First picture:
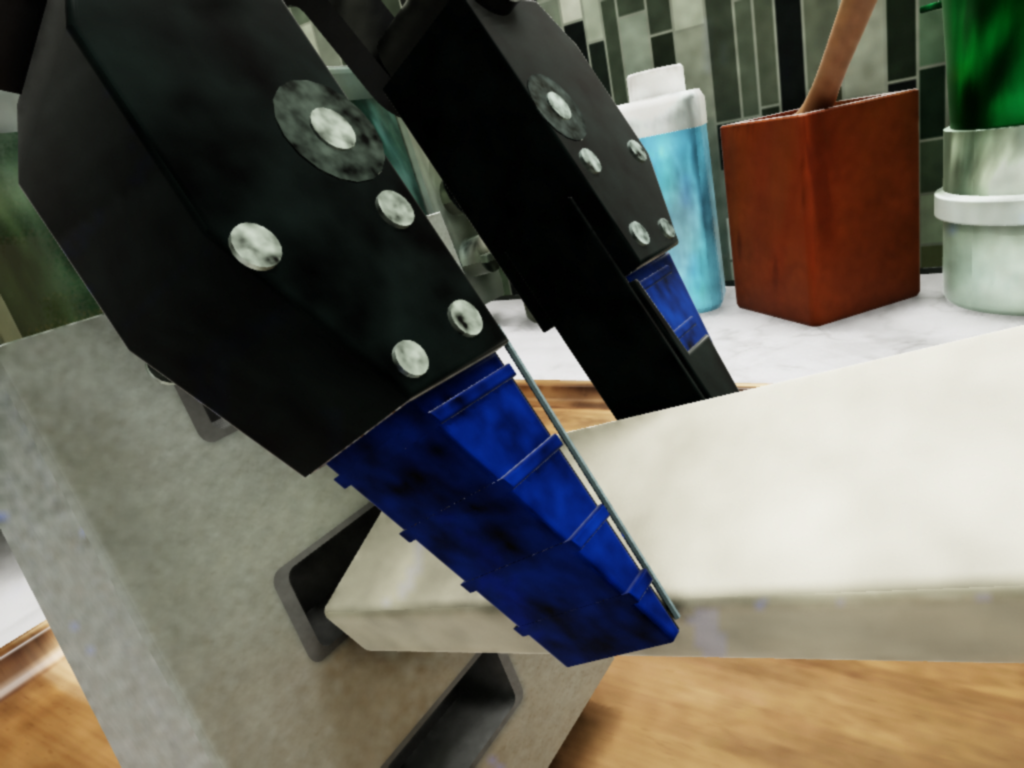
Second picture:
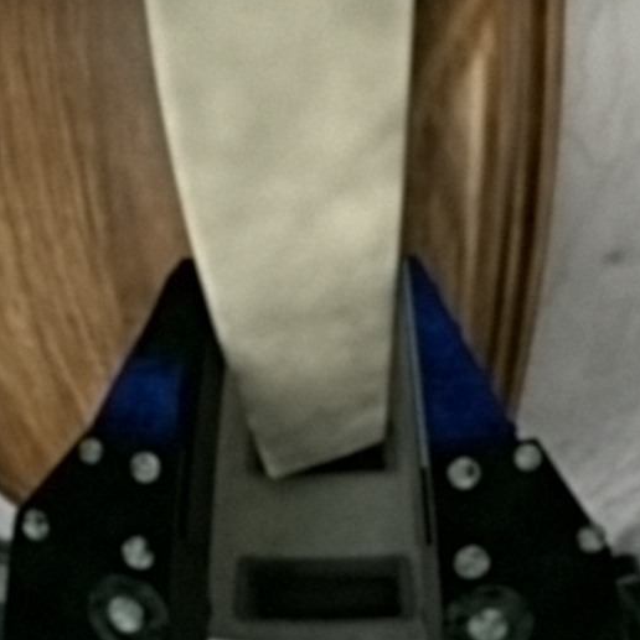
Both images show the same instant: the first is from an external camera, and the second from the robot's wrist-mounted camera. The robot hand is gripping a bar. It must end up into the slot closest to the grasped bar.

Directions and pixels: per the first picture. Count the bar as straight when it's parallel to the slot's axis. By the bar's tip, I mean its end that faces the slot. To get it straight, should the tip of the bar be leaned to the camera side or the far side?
Lean it 2.7° to the camera side.
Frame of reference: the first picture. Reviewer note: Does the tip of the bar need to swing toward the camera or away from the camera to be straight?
The tip needs to swing 2.7° toward the camera.
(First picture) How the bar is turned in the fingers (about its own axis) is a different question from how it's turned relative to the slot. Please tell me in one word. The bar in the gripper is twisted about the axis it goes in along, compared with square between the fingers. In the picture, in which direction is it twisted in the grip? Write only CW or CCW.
CCW
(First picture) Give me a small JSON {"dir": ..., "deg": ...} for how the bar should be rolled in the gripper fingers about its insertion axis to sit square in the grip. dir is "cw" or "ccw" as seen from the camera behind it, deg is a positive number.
{"dir": "cw", "deg": 22.3}
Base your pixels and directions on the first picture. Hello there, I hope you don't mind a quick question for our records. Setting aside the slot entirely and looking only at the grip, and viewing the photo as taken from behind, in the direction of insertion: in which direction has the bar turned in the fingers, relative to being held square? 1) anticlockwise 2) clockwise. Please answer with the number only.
1
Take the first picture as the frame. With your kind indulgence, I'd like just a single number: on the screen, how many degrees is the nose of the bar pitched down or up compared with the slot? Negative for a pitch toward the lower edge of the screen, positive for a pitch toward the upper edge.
-3.2°
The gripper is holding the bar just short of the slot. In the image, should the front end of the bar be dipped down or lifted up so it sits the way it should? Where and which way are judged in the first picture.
up
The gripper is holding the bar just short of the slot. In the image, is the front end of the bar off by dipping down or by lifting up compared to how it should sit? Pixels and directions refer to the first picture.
down
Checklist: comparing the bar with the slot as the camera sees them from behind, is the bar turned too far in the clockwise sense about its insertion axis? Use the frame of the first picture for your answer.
No
